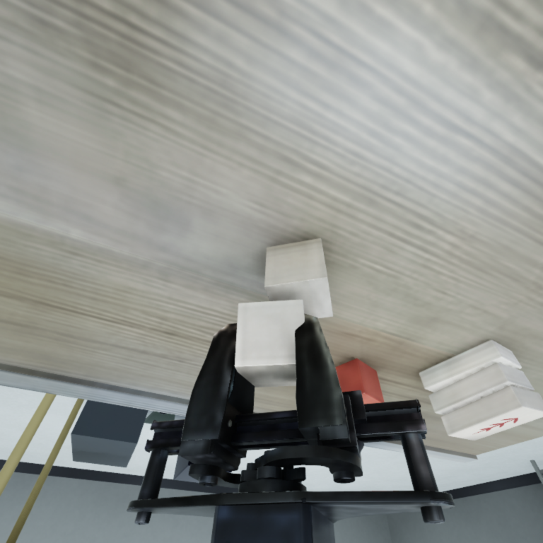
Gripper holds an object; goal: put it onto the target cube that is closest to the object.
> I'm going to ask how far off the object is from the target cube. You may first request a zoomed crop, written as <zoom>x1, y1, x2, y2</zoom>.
<zoom>180, 240, 390, 450</zoom>
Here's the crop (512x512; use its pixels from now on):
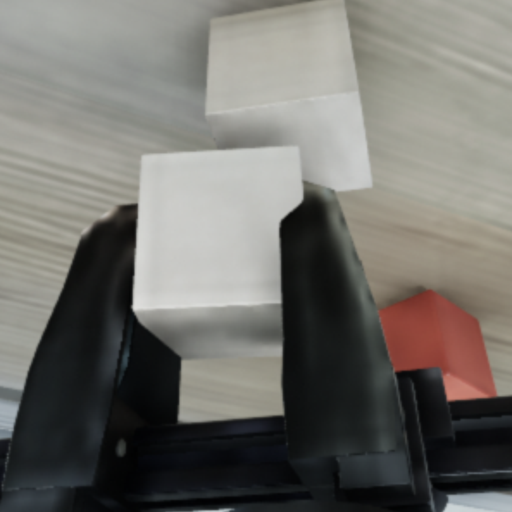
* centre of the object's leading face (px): (225, 186)
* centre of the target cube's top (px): (293, 153)
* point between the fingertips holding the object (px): (231, 220)
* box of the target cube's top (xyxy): [203, 91, 373, 205]
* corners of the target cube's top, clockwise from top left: (203, 114), (359, 91), (373, 188), (237, 205)
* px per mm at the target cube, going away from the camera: 3.3
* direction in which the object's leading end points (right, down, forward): [-0.02, -0.80, 0.60]
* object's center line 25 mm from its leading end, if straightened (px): (223, 304)
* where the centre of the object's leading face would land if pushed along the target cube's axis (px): (226, 168)
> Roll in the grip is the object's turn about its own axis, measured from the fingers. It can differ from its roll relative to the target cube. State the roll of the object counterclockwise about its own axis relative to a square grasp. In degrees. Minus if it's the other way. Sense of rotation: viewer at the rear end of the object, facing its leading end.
-12.4
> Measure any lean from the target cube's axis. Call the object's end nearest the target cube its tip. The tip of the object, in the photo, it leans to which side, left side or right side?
left
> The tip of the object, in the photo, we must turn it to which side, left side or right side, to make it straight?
right
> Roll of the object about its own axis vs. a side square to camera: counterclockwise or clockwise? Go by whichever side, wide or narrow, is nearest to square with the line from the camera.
counterclockwise
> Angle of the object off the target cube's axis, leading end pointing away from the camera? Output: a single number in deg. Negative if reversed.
-9.1
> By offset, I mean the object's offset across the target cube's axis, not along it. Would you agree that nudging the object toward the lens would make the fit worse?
No
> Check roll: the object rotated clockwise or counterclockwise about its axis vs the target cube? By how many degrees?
clockwise, 8.4 deg
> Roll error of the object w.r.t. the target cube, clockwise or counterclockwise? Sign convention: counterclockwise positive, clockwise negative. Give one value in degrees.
-8.4
